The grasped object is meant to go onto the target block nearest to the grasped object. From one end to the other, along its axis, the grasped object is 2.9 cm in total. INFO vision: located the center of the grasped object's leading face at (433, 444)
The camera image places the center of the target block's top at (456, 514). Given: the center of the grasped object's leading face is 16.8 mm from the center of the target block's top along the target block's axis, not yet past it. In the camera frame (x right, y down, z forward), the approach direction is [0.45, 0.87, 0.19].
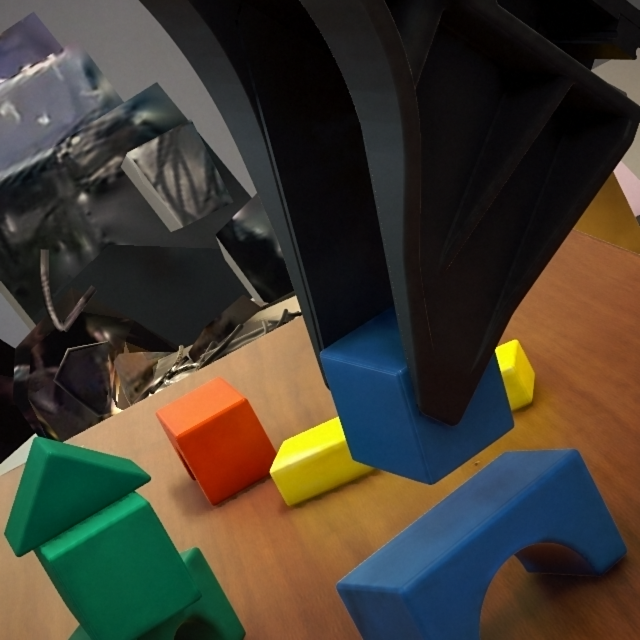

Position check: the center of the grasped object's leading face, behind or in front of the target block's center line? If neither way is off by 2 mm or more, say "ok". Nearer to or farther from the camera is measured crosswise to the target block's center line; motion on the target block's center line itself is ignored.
behind

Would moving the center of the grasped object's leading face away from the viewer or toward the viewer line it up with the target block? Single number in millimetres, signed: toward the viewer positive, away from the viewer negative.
2.7

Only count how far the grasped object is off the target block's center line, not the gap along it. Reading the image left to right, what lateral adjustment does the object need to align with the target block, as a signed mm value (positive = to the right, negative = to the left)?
-2.9 mm

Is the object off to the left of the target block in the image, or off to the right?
It's off to the right.

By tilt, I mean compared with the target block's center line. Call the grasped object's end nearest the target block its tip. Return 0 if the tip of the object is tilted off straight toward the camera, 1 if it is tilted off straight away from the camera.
1

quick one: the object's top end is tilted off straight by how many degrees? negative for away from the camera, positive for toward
+12°

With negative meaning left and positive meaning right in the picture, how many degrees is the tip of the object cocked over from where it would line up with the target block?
-10°
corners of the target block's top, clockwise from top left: (331, 584), (504, 449), (579, 445), (401, 589)
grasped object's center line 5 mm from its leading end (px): (428, 426)
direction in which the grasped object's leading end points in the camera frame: [0.27, 0.88, 0.39]
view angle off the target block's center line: 71 degrees
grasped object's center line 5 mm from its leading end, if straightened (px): (424, 426)
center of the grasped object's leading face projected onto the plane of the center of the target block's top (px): (465, 505)
